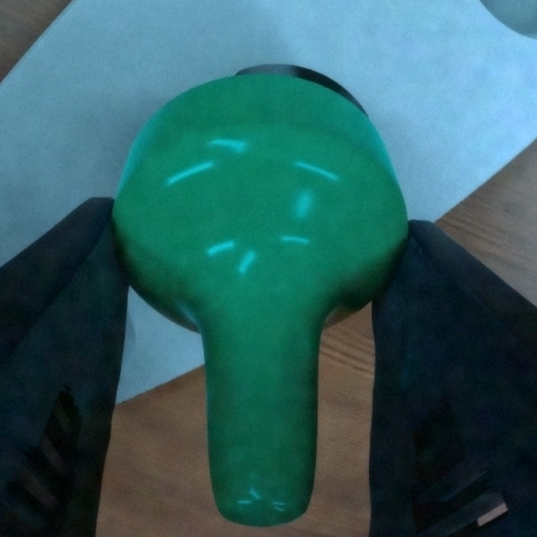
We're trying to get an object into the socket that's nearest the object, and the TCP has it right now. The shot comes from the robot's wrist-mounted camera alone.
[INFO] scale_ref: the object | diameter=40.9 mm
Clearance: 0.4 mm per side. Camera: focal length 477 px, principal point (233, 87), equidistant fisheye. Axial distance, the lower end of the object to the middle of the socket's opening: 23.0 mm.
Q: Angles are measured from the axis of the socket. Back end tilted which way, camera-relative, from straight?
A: Away from the camera.
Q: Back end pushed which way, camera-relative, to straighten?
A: Toward the camera.
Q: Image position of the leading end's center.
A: (258, 194)
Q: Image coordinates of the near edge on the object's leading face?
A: (311, 81)
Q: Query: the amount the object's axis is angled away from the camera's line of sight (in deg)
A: 39.2°
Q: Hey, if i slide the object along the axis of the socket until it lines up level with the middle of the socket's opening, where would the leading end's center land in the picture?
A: (275, 154)
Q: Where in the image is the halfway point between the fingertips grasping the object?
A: (256, 258)
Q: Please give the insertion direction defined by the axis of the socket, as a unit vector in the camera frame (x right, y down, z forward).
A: [0.20, -0.14, 0.97]
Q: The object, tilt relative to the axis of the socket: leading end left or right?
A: Left
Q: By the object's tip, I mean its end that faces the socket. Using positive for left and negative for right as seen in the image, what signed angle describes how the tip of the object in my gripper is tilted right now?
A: 14.5°
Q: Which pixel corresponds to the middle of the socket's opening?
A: (276, 167)
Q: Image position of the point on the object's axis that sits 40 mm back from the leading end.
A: (260, 450)
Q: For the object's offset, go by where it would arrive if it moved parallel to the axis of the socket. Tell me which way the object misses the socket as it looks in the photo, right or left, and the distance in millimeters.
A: Left, 1 millimeter
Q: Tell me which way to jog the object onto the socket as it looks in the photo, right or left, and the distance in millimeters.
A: Right, 1 millimeter
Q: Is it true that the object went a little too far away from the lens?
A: No
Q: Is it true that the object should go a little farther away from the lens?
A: Yes
